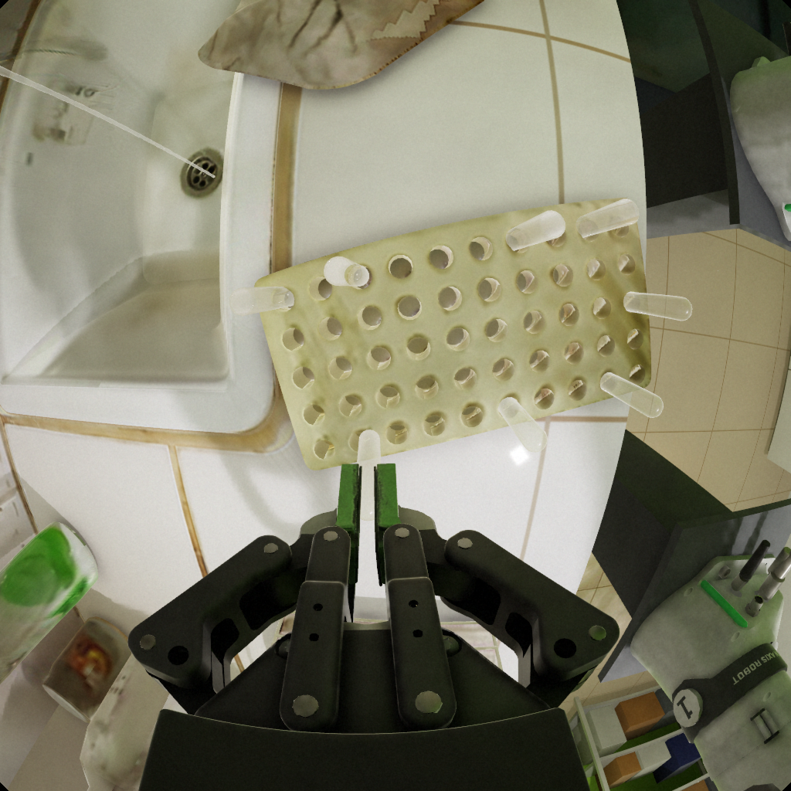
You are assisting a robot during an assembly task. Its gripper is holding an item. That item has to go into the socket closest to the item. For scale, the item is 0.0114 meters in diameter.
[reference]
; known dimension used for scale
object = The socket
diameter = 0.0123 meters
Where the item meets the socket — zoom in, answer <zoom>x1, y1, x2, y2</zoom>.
<zoom>330, 400, 430, 500</zoom>
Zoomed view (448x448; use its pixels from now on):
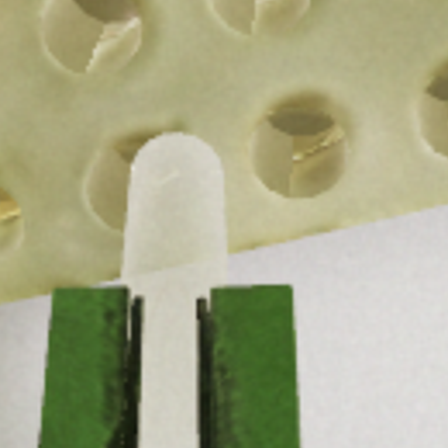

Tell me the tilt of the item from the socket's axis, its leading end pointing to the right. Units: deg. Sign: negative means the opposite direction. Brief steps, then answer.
Leading end at (176, 175)
50 mm back along its center line: (172, 383)
If it were straight, that would be at (131, 379)
The difference has a component of 40.1 px to the right
At about 10.57 px/mm, that's 40.1 / 10.57 = 3.8 mm
Its tail end leans asin(3.8 / 50) = 4° that way, so its leading end points to the left
=> -4

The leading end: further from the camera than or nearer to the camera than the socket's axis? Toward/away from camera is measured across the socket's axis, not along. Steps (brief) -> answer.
Leading end at (176, 175), socket at (134, 189)
Gap along the axis ≈ 3.4 mm
Pushed straight in, it lands at (179, 164)
Its miss has a component of 35.5 px nearer to the camera
Scale that way ≈ 7.43 px/mm
Offset = 35.5 / 7.43 = 4.8 mm
=> Nearer

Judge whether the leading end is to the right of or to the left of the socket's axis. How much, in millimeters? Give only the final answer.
4.6 mm right
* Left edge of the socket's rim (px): (86, 177)
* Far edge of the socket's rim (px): (124, 233)
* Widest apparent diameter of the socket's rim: 99 px
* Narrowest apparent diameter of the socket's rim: 89 px
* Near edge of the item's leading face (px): (187, 132)
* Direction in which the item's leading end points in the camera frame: [-0.05, -0.29, 0.96]
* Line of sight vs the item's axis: 23°
